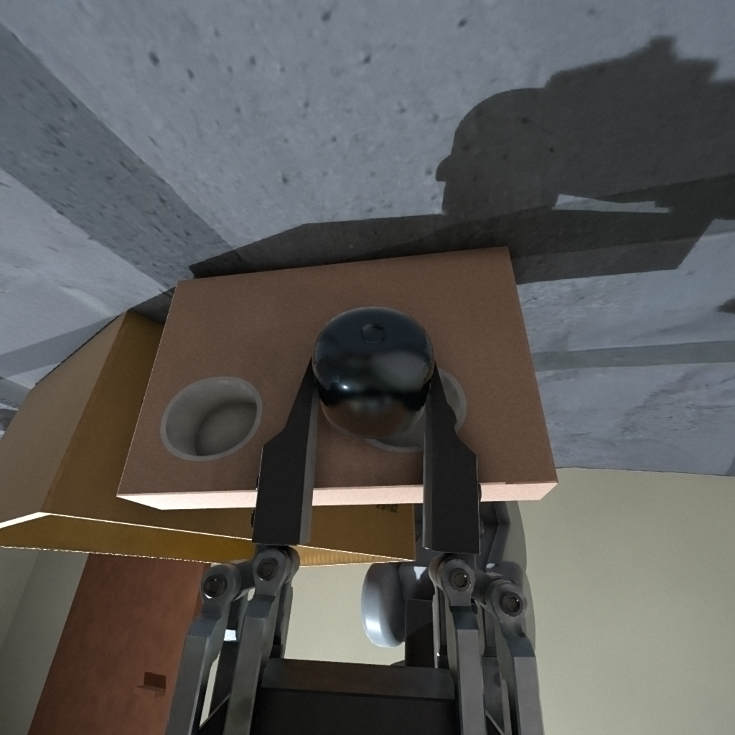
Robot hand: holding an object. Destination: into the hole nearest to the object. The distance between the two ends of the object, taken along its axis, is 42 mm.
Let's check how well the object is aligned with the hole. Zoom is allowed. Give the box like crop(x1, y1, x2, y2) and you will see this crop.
crop(200, 280, 460, 540)
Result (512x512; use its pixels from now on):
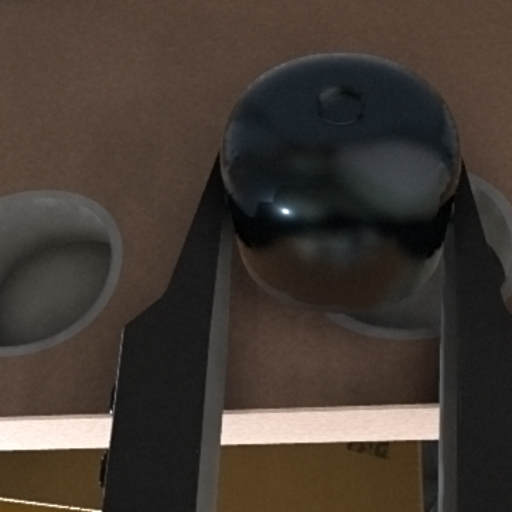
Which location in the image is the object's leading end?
x=340, y=232
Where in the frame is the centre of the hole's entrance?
x=408, y=247
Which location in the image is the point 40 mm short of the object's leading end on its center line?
x=340, y=111
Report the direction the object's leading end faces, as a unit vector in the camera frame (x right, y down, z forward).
[0.01, 0.49, 0.87]
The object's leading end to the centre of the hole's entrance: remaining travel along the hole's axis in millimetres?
7.7 mm
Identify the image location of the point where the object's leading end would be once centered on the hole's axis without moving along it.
x=406, y=230
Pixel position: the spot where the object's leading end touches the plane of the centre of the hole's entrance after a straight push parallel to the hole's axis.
x=346, y=249
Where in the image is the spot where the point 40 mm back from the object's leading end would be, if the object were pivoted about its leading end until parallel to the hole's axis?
x=300, y=116
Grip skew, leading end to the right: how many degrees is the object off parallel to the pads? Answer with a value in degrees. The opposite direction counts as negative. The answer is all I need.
+1
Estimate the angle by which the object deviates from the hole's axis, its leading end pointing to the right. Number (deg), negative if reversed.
-8
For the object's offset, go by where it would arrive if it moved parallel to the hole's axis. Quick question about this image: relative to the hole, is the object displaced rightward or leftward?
It's displaced leftward.
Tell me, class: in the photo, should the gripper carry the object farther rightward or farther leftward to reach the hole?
It should carry it farther rightward.
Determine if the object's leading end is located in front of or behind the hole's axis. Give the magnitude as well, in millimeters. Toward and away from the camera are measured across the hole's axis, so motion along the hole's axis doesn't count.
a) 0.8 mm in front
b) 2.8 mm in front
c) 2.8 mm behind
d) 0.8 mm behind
c
